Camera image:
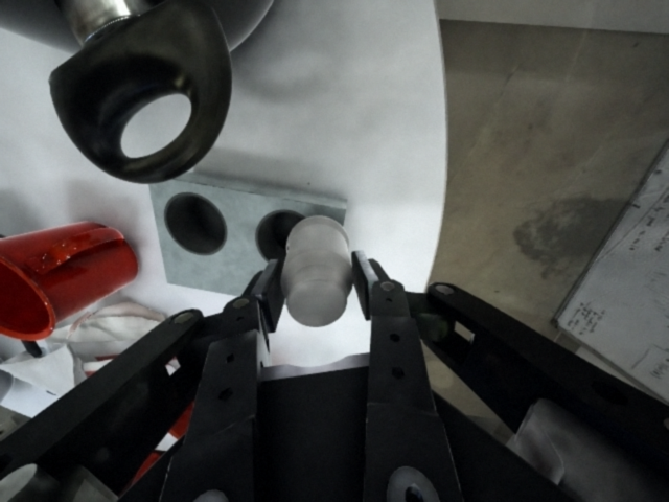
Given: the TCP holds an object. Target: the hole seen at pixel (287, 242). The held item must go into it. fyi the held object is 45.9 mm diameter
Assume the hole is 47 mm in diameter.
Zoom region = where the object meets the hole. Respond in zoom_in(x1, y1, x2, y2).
zoom_in(240, 150, 460, 370)
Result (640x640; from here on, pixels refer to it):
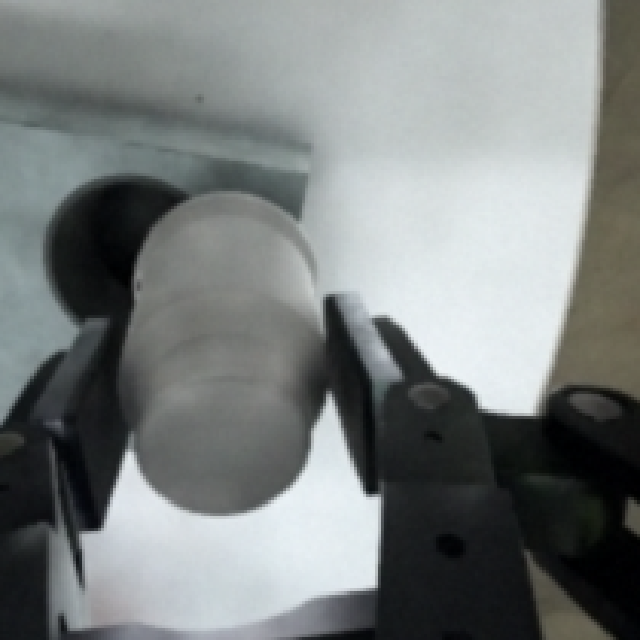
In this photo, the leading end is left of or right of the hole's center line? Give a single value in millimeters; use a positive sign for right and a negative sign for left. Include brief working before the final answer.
Leading end at [227, 278], hole at [135, 269]
Gap along the axis ≈ 5.3 mm
Pushed straight in, it lands at [230, 271]
Its miss has a component of 94.8 px right
Scale that way ≈ 3.71 px/mm
Offset = 94.8 / 3.71 = 25.6 mm
So: +25.6
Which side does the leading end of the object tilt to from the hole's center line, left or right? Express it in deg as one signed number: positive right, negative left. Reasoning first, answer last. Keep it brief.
Leading end at [227, 278]
50 mm back along its center line: [229, 380]
If it were straight, that would be at [184, 378]
The difference has a component of 44.0 px right
At about 5.53 px/mm, that's 44.0 / 5.53 = 8.0 mm
Its tail end leans asin(8.0 / 50) = 9° that way, so its leading end points left
So: -9
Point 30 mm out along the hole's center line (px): [95, 315]
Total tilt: 9°
